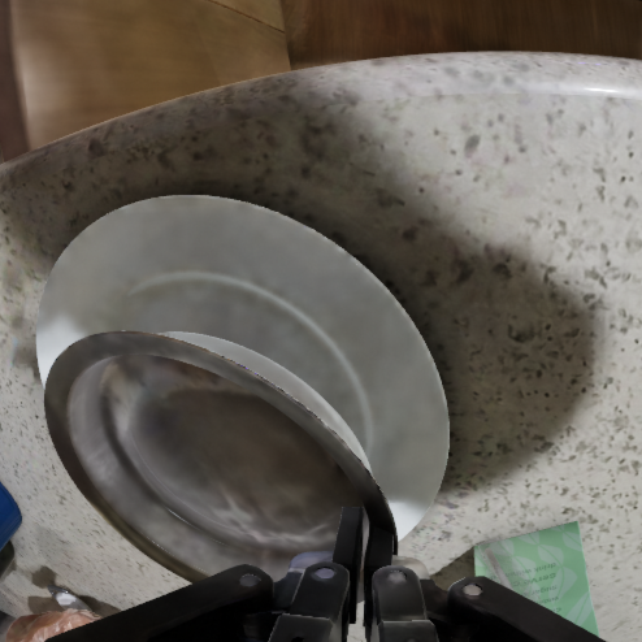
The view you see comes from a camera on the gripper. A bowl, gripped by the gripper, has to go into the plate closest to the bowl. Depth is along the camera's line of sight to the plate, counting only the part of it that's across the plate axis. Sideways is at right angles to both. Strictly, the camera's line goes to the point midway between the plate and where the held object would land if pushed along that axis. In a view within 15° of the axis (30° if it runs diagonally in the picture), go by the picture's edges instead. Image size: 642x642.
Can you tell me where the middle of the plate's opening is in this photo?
(205, 425)
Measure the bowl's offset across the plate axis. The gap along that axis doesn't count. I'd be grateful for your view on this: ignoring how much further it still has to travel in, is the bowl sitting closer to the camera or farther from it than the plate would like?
closer
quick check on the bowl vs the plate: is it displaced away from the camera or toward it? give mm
toward the camera, 28.8 mm
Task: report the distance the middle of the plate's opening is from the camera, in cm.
23.0 cm
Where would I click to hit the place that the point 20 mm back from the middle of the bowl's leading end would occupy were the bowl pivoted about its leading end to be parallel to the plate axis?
(206, 497)
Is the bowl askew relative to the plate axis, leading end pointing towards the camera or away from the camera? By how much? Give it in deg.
Towards, 5.0 degrees
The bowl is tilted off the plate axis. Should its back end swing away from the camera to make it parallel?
No
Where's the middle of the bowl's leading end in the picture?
(227, 461)
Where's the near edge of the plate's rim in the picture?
(313, 253)
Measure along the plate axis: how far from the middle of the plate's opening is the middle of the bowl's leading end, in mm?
37.0 mm
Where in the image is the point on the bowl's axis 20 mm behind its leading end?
(203, 498)
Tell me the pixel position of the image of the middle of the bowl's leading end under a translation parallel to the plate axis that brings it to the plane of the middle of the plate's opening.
(258, 407)
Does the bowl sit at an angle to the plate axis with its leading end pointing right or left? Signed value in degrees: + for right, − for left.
1.0
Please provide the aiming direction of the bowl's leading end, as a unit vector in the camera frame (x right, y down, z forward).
[0.28, -0.55, 0.78]
